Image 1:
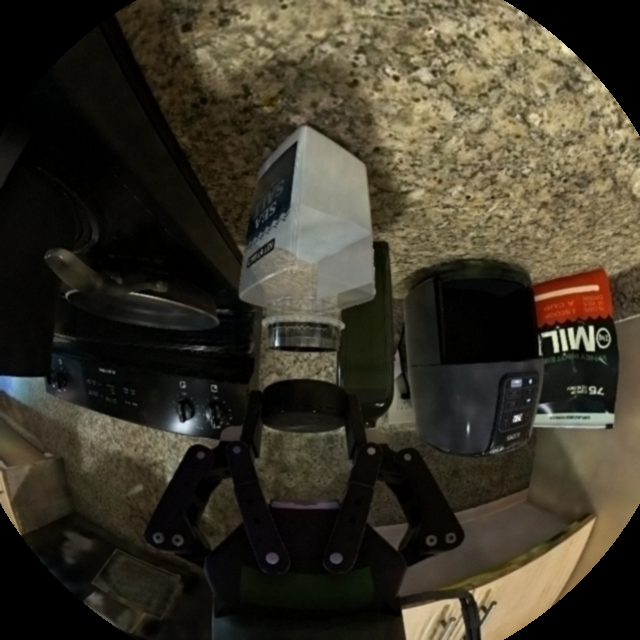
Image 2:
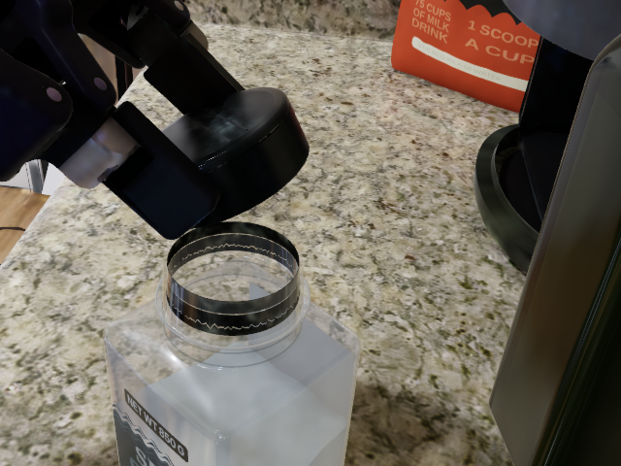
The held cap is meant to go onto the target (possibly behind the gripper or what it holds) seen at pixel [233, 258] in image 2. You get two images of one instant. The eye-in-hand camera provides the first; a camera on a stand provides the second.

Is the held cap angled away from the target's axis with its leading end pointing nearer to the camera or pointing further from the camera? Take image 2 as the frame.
nearer

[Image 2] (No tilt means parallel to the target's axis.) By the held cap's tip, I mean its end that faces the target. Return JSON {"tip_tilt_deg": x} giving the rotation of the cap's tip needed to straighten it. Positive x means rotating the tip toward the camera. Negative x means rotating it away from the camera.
{"tip_tilt_deg": -7}

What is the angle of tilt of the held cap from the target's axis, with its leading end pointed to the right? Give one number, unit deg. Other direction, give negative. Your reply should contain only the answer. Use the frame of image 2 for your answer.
26

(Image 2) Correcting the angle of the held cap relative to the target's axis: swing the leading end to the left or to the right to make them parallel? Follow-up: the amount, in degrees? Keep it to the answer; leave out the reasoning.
left, 26 deg

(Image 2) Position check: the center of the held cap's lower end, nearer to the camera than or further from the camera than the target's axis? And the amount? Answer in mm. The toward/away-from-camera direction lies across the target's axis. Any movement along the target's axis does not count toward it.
further, 2.3 mm

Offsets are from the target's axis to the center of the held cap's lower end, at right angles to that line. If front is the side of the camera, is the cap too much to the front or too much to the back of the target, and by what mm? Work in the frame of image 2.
Too much to the back, 2.3 mm.
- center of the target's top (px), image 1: [302, 349]
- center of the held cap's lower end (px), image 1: [304, 396]
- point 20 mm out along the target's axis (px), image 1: [301, 379]
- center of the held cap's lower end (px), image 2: [233, 179]
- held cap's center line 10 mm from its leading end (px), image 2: [219, 153]
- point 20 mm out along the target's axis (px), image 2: [234, 210]
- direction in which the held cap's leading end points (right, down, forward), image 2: [0.39, 0.79, 0.47]
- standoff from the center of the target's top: 30.6 mm
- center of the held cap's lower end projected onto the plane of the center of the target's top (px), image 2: [232, 254]
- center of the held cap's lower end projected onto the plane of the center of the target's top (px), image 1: [305, 349]

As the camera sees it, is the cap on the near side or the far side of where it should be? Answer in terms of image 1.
the near side

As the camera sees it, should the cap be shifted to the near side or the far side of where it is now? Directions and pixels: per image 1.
the far side

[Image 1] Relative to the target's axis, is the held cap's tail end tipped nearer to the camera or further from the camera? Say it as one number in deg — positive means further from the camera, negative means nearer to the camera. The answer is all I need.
-27
